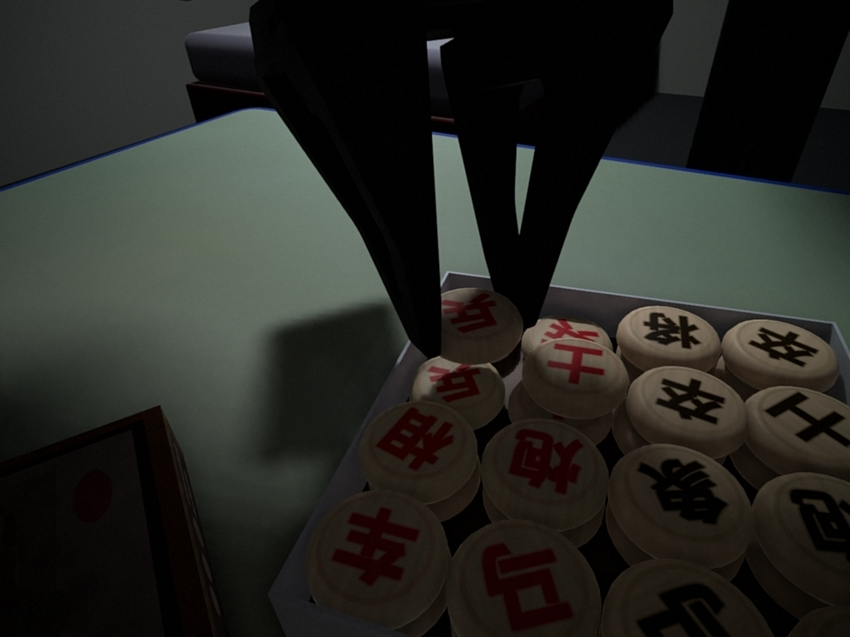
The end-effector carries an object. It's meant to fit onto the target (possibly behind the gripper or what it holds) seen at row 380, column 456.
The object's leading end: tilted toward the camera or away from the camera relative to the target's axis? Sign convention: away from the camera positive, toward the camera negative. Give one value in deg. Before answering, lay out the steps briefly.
If it were straight, the object would be seen about 52° from end-on
It's seen about 51° from end-on
Its top leans 52 - 51 = 1° toward the camera, so its leading end points away from the camera
Answer: 1

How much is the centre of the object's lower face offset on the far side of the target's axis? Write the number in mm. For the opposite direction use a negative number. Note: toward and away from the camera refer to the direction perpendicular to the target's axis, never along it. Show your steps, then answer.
Leading end at [471, 336], target at [456, 380]
Gap along the axis ≈ 11.5 mm
Pushed straight on, it lands at [470, 368]
Its miss has a component of 11.8 px away from the camera
Scale that way ≈ 2.44 px/mm
Offset = 11.8 / 2.44 = 4.8 mm
Answer: 4.8

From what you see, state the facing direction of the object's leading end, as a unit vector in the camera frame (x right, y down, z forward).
[0.04, 0.79, 0.61]

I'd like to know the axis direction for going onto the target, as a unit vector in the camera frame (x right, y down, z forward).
[0.04, 0.81, 0.59]
